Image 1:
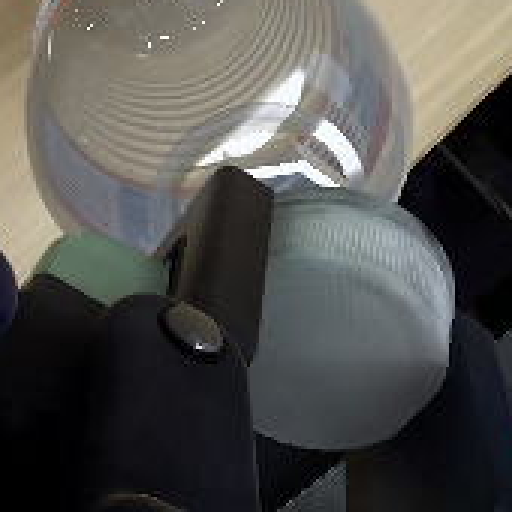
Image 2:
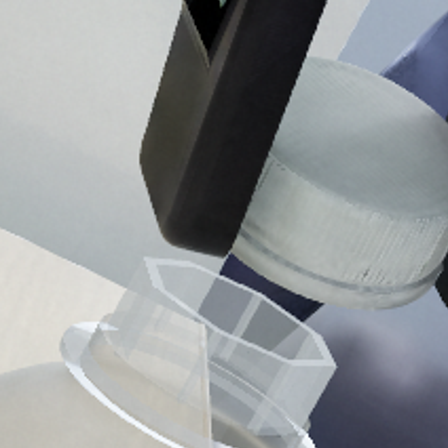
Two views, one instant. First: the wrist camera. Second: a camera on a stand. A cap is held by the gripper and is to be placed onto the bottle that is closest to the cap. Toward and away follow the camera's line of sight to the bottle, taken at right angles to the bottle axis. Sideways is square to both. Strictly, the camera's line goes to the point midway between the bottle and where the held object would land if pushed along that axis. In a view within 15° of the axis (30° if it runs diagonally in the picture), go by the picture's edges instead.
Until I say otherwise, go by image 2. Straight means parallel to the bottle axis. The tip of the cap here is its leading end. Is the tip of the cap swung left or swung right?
It's swung right.

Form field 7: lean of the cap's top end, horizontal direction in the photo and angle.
Left, 1.8°

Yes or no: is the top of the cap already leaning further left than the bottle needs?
yes

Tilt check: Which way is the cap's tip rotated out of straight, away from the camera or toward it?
The tip is rotated 22.1° away from the camera.

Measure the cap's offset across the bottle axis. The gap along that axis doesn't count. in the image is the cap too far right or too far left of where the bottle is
too far right

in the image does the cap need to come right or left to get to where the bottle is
left

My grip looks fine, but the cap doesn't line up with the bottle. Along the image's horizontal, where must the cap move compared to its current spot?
To the left of it.

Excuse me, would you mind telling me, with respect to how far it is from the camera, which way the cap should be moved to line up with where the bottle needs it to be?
Nearer the camera
